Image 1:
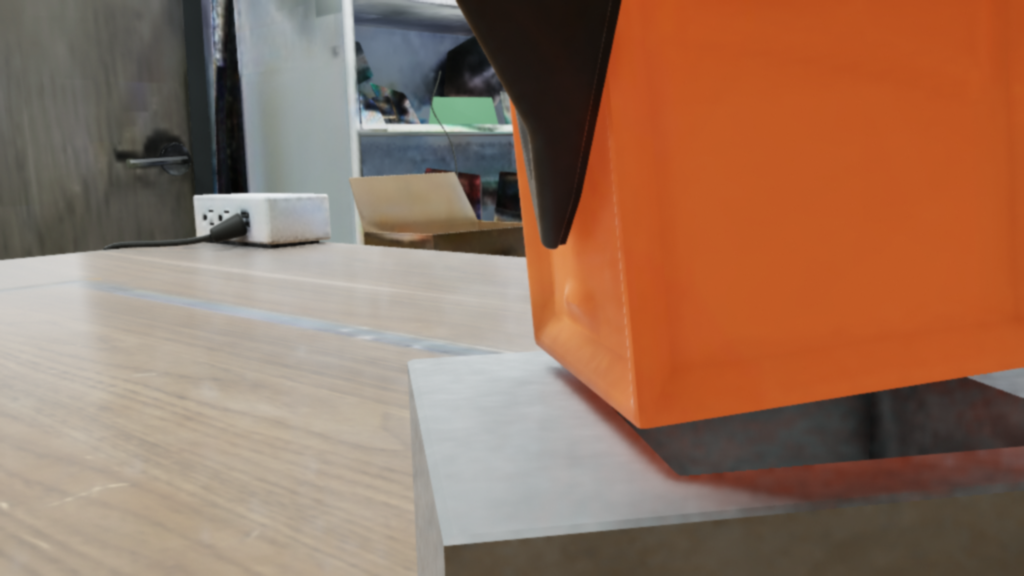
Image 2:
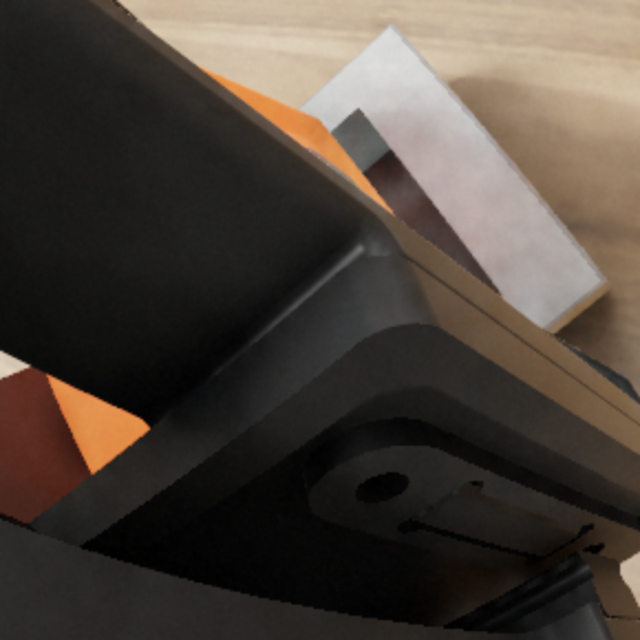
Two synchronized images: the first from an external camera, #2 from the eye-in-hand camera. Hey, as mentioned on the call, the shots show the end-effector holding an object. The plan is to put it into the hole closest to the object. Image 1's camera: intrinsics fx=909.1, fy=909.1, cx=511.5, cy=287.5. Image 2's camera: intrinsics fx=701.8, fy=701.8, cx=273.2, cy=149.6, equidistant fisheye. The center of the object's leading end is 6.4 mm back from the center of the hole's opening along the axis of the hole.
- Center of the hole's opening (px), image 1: (799, 393)
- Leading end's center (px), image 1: (759, 351)
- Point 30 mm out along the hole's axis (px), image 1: (803, 181)
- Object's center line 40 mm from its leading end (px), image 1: (739, 62)
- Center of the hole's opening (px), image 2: (334, 274)
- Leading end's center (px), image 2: (301, 287)
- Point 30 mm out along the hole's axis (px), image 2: (269, 265)
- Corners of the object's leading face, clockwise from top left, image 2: (319, 117), (467, 307), (281, 453), (172, 268)
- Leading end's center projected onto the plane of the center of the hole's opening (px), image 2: (314, 288)
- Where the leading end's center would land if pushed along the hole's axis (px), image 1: (758, 395)
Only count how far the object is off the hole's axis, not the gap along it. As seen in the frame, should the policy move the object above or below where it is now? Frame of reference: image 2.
Above
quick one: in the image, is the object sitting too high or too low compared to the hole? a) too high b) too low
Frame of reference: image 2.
b
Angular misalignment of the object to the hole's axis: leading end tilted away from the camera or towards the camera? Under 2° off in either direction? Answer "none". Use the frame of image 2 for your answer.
Towards
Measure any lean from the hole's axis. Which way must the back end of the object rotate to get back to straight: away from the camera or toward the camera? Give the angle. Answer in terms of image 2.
Toward the camera, 4°
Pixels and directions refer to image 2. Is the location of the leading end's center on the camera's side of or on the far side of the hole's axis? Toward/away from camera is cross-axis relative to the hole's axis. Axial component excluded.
Far side
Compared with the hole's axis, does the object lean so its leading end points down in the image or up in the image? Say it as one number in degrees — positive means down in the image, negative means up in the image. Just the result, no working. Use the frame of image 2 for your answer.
-2
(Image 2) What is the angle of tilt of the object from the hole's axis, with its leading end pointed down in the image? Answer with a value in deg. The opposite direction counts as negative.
-2
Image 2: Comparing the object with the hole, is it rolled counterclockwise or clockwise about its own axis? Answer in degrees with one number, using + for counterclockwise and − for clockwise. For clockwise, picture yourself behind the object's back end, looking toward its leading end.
+2
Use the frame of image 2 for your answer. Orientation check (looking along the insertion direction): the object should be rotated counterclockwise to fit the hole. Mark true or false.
False
